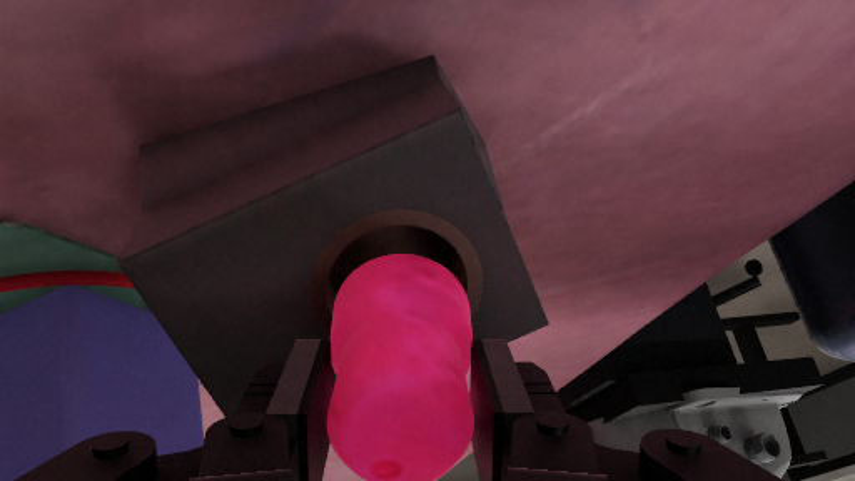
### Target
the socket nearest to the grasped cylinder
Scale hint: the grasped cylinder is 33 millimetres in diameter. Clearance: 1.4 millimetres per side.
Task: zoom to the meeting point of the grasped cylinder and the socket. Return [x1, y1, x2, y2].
[190, 120, 540, 470]
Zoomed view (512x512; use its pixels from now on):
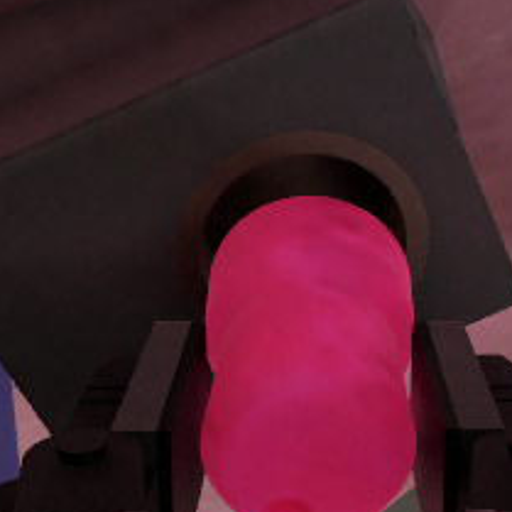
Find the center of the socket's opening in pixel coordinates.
(304, 248)
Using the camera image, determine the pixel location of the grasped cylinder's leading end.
(310, 280)
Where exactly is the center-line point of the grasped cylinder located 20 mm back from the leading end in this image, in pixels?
(309, 347)
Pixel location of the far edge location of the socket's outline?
(323, 334)
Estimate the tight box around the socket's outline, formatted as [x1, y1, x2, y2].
[200, 153, 406, 336]
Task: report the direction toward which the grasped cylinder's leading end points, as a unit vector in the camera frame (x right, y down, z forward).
[-0.03, -0.42, 0.91]
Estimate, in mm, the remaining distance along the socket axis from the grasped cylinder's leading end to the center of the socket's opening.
7.8 mm
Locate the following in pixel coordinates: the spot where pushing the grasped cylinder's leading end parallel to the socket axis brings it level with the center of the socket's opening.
(305, 257)
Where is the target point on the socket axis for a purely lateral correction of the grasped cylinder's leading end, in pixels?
(309, 270)
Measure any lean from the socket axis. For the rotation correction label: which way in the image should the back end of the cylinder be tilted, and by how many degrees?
Right, 6°
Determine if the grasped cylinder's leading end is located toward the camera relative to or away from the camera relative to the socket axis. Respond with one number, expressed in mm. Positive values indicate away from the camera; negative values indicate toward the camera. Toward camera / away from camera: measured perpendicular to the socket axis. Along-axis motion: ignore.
1.8
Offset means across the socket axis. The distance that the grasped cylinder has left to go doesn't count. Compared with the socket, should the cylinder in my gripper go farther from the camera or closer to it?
It should go closer to the camera.
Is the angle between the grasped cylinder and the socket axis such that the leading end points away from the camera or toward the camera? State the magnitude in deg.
1° away
